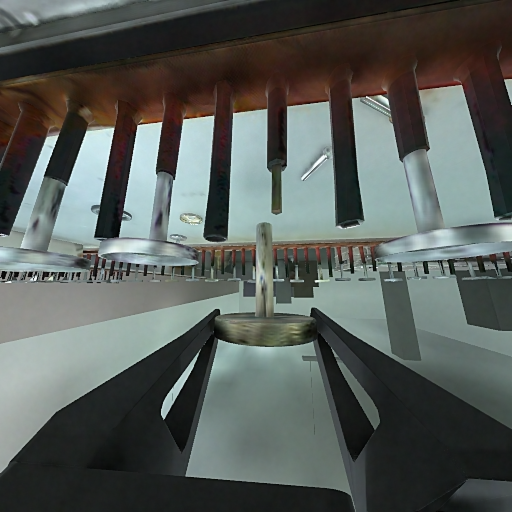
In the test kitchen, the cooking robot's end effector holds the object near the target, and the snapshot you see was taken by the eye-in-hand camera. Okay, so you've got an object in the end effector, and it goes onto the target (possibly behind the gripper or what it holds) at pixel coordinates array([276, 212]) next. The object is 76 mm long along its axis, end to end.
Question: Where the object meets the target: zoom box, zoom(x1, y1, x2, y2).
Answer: zoom(220, 180, 320, 280)
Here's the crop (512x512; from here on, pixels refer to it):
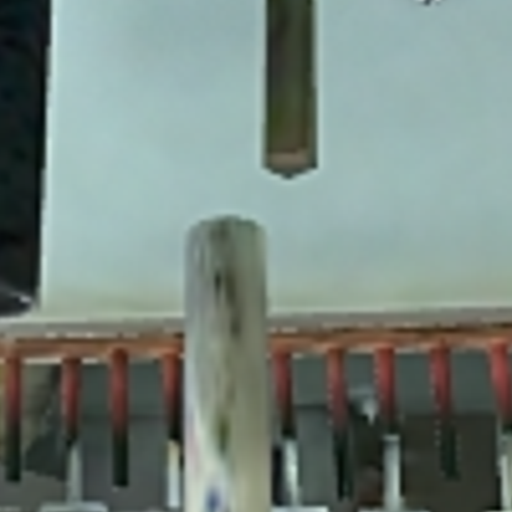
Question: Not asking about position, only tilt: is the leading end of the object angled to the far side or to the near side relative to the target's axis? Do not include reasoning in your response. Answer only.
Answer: far side
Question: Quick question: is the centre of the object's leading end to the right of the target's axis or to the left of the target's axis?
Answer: left
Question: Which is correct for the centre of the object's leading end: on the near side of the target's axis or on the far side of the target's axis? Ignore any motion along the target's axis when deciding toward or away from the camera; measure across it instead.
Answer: far side
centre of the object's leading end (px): [226, 236]
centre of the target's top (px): [290, 167]
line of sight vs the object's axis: 63°
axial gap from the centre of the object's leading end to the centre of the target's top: 0.0083 m
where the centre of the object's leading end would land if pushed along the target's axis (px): [225, 185]
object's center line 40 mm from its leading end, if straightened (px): [230, 497]
